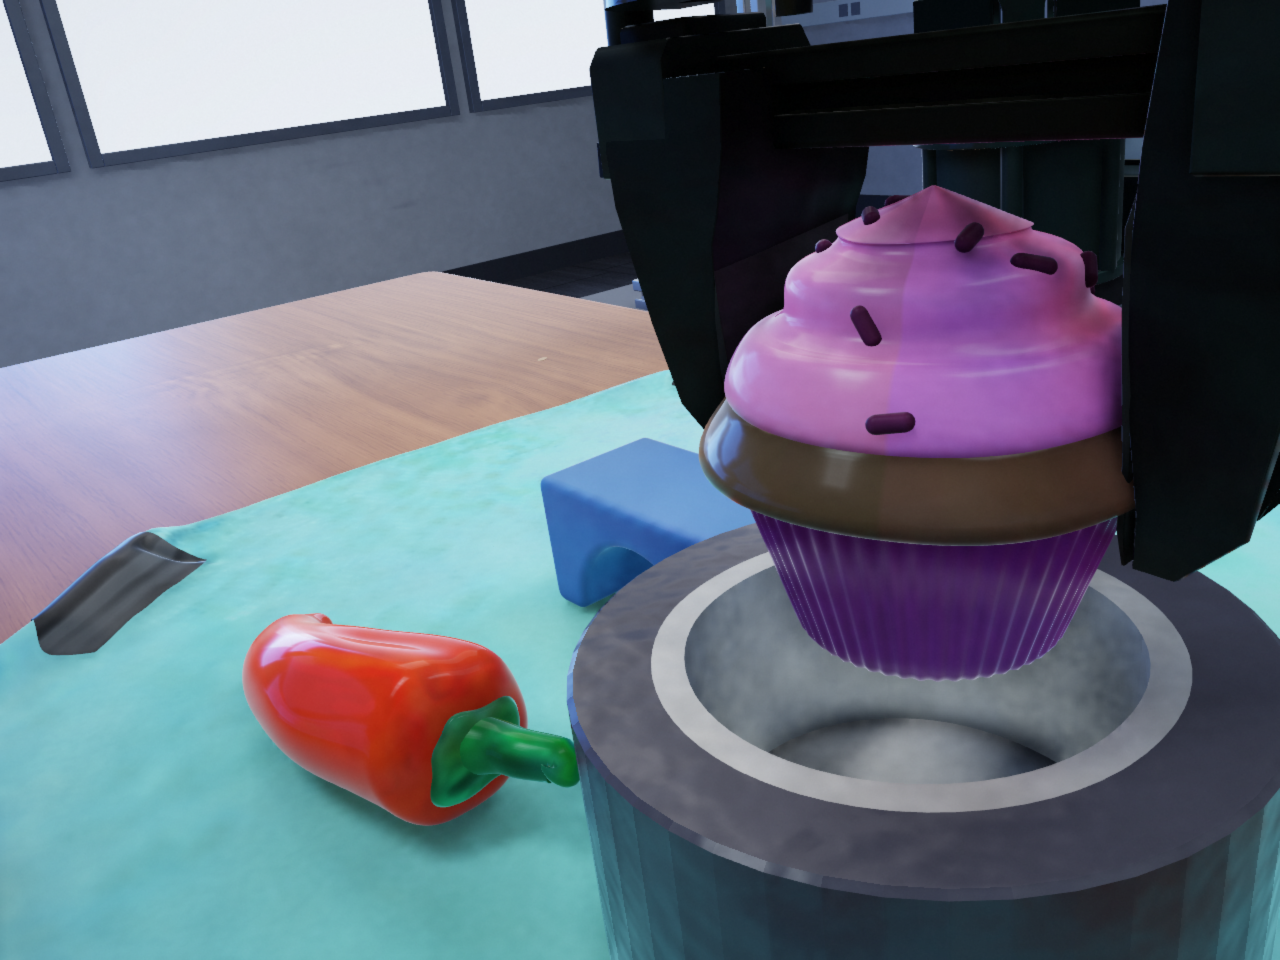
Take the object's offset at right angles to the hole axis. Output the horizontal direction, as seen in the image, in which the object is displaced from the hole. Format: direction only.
right
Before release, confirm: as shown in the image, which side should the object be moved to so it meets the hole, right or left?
Left
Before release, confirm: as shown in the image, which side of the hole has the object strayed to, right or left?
Right
